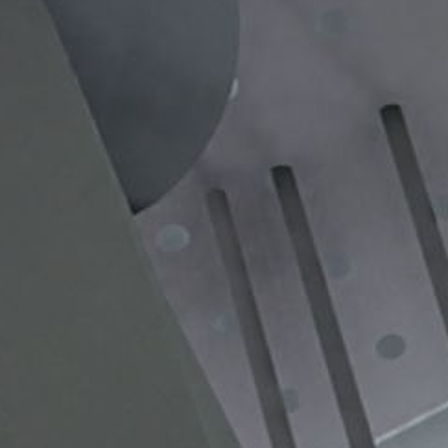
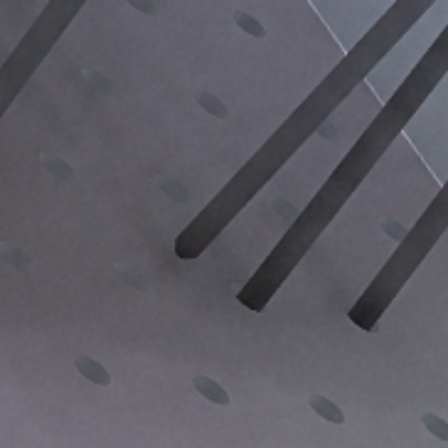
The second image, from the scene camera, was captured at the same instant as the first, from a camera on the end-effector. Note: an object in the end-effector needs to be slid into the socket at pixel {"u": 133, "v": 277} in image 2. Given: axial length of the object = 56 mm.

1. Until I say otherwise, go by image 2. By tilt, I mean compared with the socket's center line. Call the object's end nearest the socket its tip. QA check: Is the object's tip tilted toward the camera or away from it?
The tip is tilted 5° away from the camera.
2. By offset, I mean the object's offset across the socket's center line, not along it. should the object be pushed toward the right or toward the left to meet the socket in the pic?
toward the left
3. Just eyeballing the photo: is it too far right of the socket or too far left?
It's too far right.
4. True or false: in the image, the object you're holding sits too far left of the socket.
False
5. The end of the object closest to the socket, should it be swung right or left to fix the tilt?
It should be swung right.
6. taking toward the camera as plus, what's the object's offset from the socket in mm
-5.4 mm
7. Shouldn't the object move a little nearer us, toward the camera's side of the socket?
Yes
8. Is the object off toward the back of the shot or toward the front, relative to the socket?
Toward the back
